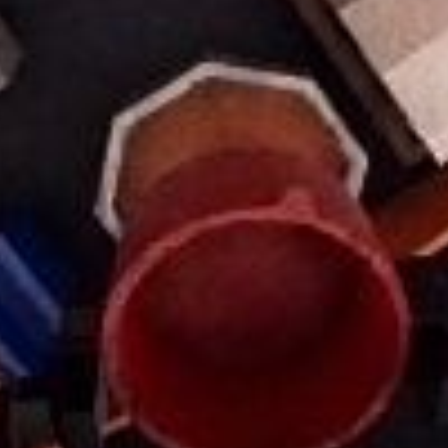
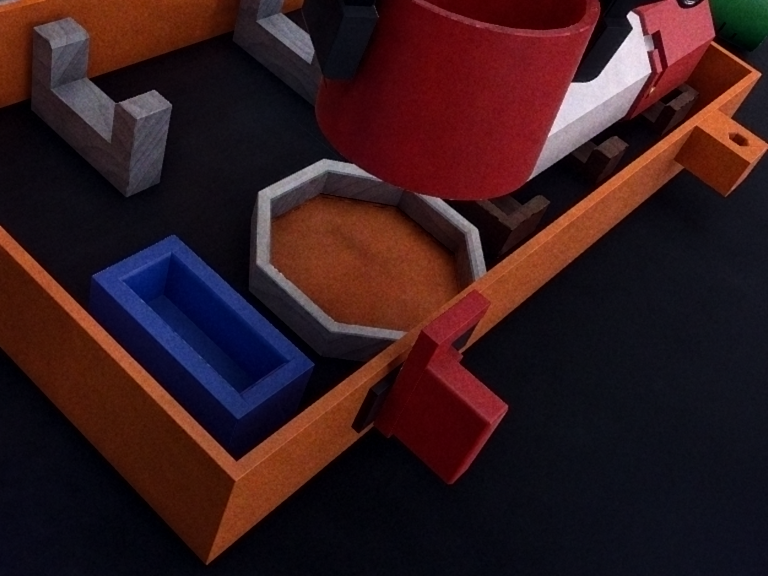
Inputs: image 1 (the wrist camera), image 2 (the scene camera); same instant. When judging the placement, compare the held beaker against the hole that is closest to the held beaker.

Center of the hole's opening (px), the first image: (232, 189)
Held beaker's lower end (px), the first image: (246, 264)
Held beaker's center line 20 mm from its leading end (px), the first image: (250, 300)
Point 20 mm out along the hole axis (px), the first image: (237, 222)
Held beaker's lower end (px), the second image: (426, 130)
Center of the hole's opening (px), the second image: (375, 244)
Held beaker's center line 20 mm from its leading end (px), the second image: (449, 58)
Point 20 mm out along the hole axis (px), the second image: (397, 192)
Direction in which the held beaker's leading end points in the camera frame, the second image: [-0.24, 0.72, 0.65]
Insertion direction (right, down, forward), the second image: [-0.29, 0.65, 0.70]
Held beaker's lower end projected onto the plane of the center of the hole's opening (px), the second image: (378, 246)
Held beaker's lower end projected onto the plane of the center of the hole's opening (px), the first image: (234, 191)

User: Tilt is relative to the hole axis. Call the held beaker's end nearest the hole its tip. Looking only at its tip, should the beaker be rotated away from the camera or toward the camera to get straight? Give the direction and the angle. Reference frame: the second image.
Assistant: Away from the camera, 4°

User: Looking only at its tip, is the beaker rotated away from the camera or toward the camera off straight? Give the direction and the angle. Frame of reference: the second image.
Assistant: Toward the camera, 4°

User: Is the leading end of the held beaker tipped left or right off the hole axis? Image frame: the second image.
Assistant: Right
